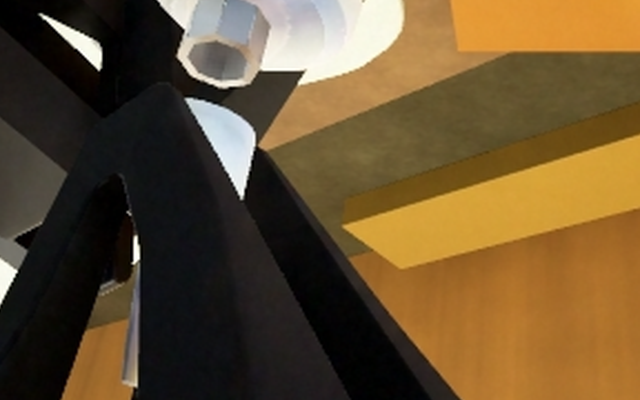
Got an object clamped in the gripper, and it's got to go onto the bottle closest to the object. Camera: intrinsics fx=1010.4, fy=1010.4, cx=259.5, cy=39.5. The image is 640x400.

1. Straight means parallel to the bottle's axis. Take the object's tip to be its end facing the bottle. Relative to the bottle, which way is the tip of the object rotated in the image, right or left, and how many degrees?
Left, 2 degrees
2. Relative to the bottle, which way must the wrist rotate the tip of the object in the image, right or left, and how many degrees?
Right, 2 degrees
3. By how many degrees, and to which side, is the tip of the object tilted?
2° to the left
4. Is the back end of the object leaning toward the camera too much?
No
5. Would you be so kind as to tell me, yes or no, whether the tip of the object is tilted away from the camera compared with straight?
No
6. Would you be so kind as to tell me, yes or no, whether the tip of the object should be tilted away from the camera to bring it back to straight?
Yes
